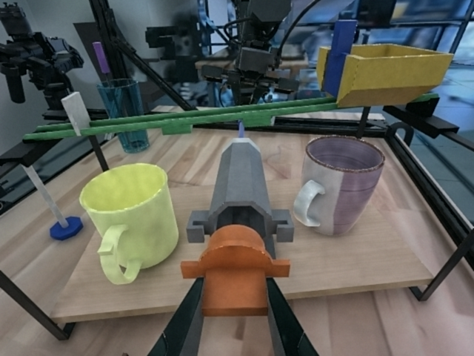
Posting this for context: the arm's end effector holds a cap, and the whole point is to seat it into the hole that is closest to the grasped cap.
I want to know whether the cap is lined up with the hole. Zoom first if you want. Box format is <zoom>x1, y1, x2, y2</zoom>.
<zoom>140, 160, 310, 330</zoom>
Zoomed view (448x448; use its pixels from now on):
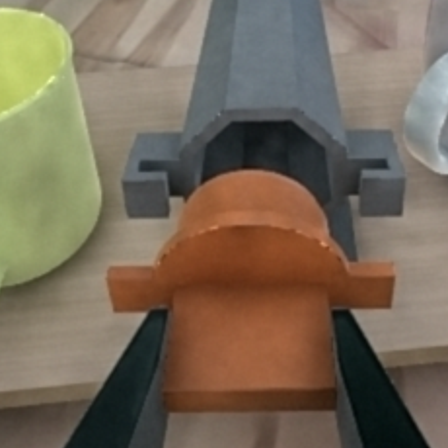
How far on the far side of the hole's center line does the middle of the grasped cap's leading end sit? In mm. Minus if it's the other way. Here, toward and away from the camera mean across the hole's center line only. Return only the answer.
-3
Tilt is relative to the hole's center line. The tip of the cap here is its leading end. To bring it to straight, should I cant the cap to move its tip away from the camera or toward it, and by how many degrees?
Tip away from the camera, 4.2°
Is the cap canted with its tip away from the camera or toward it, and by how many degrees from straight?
Tip toward the camera, 4.2°
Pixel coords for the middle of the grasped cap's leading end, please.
[252, 221]
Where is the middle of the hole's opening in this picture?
[263, 178]
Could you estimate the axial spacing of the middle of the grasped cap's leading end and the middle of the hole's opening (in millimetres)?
21 mm
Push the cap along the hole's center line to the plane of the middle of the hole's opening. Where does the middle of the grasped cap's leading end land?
[253, 170]
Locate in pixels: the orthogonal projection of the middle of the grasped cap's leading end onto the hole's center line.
[262, 229]
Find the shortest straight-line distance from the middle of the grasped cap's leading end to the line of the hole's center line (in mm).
4 mm
